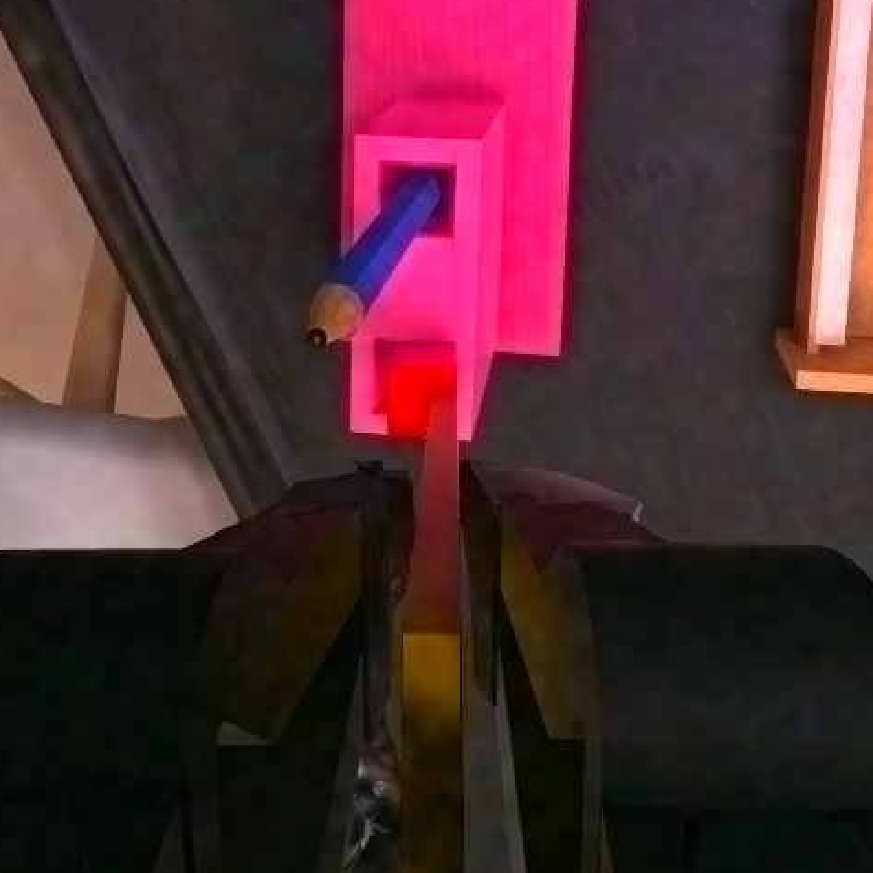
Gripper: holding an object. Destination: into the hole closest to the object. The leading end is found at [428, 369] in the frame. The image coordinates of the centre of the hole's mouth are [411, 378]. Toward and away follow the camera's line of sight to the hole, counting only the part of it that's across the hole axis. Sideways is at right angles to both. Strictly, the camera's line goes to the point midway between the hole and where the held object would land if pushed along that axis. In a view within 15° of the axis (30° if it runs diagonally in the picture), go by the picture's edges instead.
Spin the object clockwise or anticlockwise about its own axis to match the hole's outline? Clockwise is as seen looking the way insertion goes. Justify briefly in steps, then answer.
Across its leading end, its midline runs from [400, 370] to [456, 369]
Matched to the hole, that would run from [400, 368] to [456, 371]
So it's rolled about 3° anticlockwise
So: clockwise
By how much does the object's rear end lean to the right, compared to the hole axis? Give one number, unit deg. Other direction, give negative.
1
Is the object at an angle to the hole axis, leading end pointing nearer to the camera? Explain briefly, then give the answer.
If it were straight, the object would be seen about 22° from end-on
It's seen about 7° from end-on
Its rear end leans 22 - 7 = 15° nearer to the camera, so its leading end points further from the camera
So: no
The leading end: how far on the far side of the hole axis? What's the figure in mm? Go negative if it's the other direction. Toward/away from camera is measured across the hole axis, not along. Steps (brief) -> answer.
Leading end at [428, 369], hole at [411, 378]
Gap along the axis ≈ 5.6 mm
Pushed straight in, it lands at [431, 362]
Its miss has a component of 22.1 px nearer to the camera
Scale that way ≈ 3.44 px/mm
Offset = 22.1 / 3.44 = 6.4 mm
So: -6.4
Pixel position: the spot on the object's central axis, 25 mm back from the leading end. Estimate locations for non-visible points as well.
[425, 381]
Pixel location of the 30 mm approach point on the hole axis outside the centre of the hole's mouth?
[393, 422]
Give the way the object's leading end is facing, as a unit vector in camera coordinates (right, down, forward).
[0.01, 0.08, 1.00]
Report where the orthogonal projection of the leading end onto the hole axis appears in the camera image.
[408, 385]
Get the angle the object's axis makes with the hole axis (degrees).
16
